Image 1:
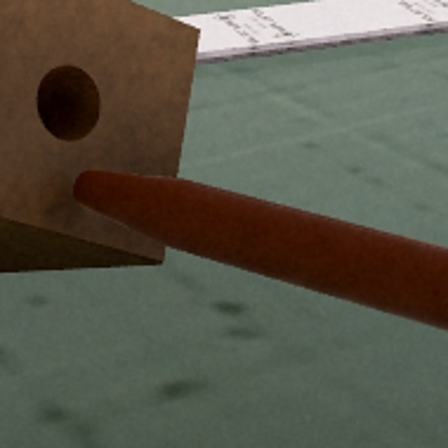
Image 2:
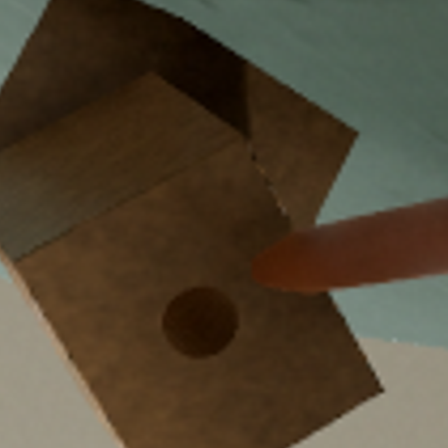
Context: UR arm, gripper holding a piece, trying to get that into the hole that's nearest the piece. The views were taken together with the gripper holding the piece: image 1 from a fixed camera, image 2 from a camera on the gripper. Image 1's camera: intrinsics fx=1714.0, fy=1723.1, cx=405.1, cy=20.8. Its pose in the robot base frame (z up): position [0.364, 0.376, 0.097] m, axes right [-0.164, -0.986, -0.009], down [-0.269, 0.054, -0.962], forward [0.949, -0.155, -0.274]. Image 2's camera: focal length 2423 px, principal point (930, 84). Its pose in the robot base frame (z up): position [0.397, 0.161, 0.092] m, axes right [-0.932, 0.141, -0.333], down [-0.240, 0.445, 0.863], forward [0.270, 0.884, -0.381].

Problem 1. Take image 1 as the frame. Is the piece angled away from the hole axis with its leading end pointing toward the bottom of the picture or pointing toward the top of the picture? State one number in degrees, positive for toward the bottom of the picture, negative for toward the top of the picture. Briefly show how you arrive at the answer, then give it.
Leading end at (86, 187)
30 mm back along its center line: (326, 253)
If it were straight, that would be at (299, 165)
The difference has a component of 92.5 px toward the bottom of the picture
At about 11.54 px/mm, that's 92.5 / 11.54 = 8.0 mm
Its back end leans asin(8.0 / 30) = 15° that way, so its leading end points toward the top of the picture
So: -15

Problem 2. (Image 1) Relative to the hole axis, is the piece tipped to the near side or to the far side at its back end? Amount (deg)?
Far side, 6°

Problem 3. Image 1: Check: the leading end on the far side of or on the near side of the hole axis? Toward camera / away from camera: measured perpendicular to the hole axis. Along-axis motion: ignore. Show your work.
Image 1: leading end at (86, 187), hole at (69, 102)
Image 2: leading end at (267, 268), hole at (200, 322)
Let g be the gap along the axis, d the offset away from image 1's camera, and s the offset downward in image 1
s ≈ 8.5 mm
In image 1 it looks 0.4 mm out along the axis: 0.6 g + 0.8 d - 0.03 s = 0.4
In image 2 it looks 0.3 mm out along the axis: 0.32 g - 0.94 d - 0.14 s = 0.3
Solving: g = 2.2 mm, d = -0.8 mm
So: Near side

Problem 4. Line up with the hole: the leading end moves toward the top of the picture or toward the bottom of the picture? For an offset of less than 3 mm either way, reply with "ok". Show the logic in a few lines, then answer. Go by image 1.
Leading end at (86, 187), hole at (69, 102)
Gap along the axis ≈ 2.3 mm
Pushed straight in, it lands at (72, 189)
Its miss has a component of 85.8 px toward the bottom of the picture
Scale that way ≈ 10.12 px/mm
Offset = 85.8 / 10.12 = 8.5 mm
So: Up
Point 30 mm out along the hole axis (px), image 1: (276, 70)
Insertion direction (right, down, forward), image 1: [-0.74, 0.13, 0.66]
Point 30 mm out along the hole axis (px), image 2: (271, 396)
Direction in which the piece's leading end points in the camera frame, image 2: [-0.56, 0.13, 0.82]
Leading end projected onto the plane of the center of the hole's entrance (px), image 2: (261, 264)
